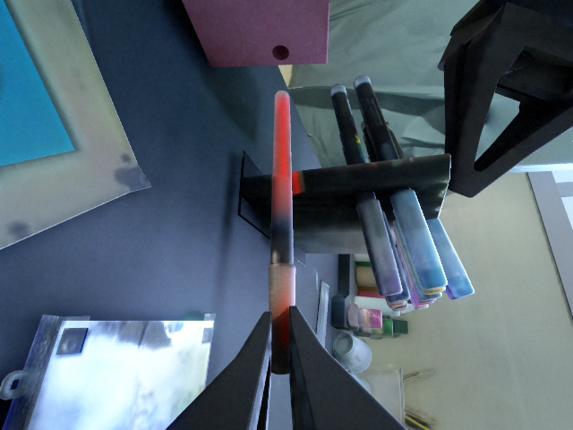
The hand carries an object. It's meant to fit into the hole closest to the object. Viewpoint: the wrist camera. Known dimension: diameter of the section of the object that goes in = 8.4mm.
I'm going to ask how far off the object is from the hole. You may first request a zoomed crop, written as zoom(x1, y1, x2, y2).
zoom(220, 20, 350, 150)
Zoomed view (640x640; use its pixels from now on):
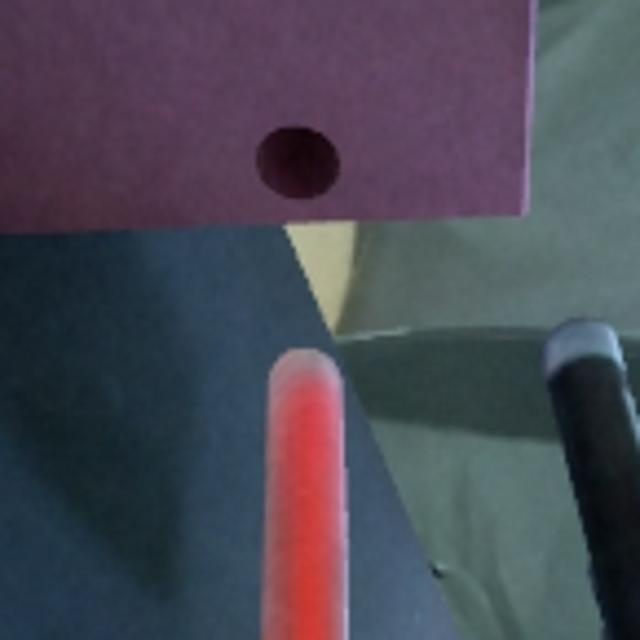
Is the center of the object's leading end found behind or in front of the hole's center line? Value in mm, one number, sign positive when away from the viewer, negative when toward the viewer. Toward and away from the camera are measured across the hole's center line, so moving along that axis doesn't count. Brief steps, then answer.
Leading end at (305, 367), hole at (297, 164)
Gap along the axis ≈ 25.3 mm
Pushed straight in, it lands at (321, 185)
Its miss has a component of 17.9 px away from the viewer
Scale that way ≈ 7.75 px/mm
Offset = 17.9 / 7.75 = 2.3 mm
Final answer: 2.3
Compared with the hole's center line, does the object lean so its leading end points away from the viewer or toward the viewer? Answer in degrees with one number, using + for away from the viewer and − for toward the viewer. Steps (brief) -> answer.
If it were straight, the object would be seen about 48° from end-on
It's seen about 47° from end-on
Its back end leans 48 - 47 = 1° toward the viewer, so its leading end points away from the viewer
Final answer: 1
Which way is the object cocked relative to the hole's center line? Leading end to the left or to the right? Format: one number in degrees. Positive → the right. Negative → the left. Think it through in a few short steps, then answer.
Leading end at (305, 367)
30 mm back along its center line: (304, 611)
If it were straight, that would be at (283, 612)
The difference has a component of 20.8 px to the right
At about 10.07 px/mm, that's 20.8 / 10.07 = 2.1 mm
Its back end leans asin(2.1 / 30) = 4° that way, so its leading end points to the left
Final answer: -4
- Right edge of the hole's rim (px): (340, 169)
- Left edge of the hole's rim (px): (254, 158)
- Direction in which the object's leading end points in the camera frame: [0.00, -0.95, 0.32]
